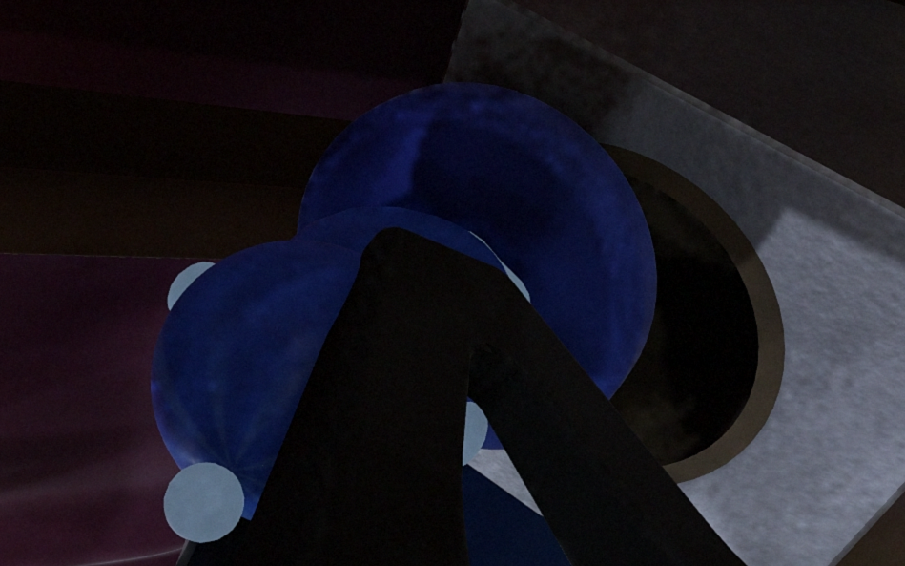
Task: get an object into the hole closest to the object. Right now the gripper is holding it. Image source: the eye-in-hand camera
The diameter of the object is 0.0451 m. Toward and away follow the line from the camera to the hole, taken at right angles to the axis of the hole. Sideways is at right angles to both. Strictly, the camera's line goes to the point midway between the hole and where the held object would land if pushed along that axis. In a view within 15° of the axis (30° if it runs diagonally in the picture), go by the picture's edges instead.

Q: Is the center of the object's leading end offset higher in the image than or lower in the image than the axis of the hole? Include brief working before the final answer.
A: Leading end at [475, 266], hole at [587, 325]
Gap along the axis ≈ 15.3 mm
Pushed straight in, it lands at [531, 222]
Its miss has a component of 113.7 px toward the top of the picture
Scale that way ≈ 7.37 px/mm
Offset = 113.7 / 7.37 = 15.4 mm
Final answer: higher

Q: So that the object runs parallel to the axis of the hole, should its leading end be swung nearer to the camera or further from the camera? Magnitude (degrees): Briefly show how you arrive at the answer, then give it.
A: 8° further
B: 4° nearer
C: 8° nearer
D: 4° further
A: Leading end at [475, 266]
50 mm back along its center line: [226, 473]
If it were straight, that would be at [183, 496]
The difference has a component of 42.6 px nearer to the camera
At about 6.5 px/mm, that's 42.6 / 6.5 = 6.6 mm
Its tail end leans asin(6.6 / 50) = 8° that way, so its leading end points further from the camera
Final answer: C
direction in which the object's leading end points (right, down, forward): [0.44, -0.37, 0.82]
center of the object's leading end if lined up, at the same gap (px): [537, 378]
